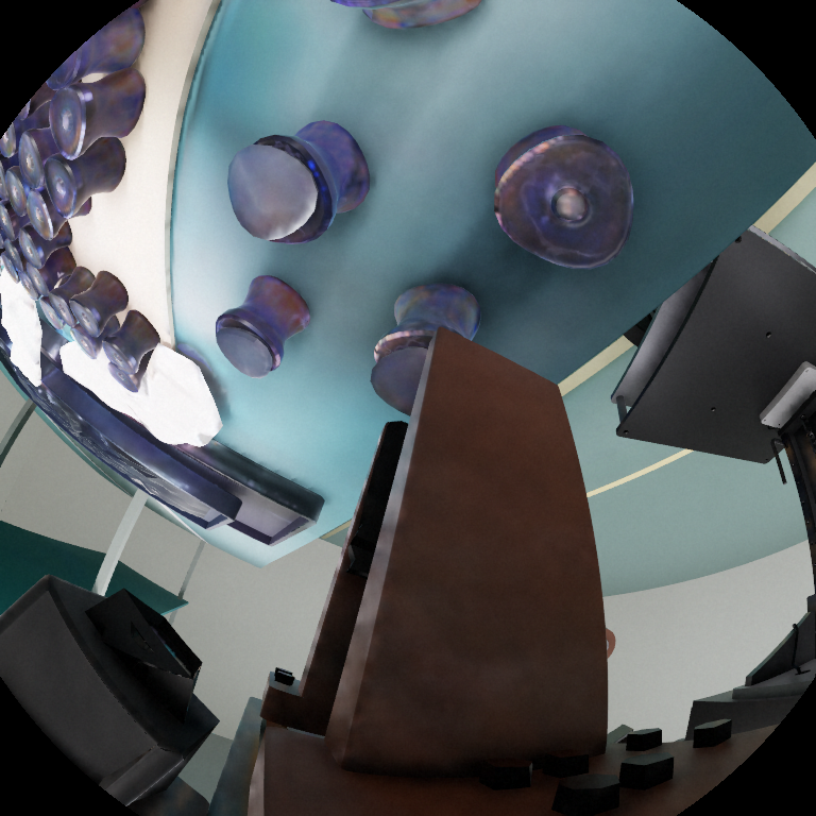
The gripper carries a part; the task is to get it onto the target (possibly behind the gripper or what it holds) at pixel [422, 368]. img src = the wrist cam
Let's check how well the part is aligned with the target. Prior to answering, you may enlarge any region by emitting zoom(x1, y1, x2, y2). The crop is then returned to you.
zoom(320, 260, 500, 440)
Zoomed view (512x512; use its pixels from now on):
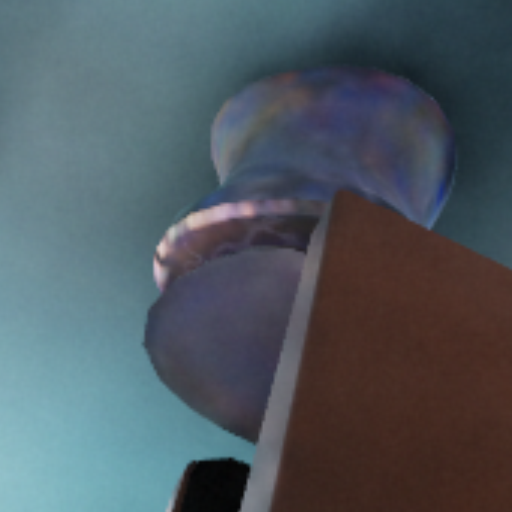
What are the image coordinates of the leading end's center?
(275, 351)
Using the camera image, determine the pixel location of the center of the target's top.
(291, 309)
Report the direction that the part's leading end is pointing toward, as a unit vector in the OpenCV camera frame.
[0.26, -0.66, 0.71]
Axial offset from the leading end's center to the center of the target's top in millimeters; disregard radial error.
5.4 mm
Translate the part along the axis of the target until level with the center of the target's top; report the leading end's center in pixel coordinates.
(290, 303)
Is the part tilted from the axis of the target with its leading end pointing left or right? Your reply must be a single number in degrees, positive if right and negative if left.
3
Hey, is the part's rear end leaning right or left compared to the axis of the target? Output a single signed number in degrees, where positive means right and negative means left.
-3
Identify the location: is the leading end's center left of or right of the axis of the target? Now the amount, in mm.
Left, 0.2 mm
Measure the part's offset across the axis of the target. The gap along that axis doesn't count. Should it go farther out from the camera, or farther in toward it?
Farther out from the camera, 0.7 mm.
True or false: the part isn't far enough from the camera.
True
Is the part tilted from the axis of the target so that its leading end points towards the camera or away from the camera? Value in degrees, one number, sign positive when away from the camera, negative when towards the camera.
9
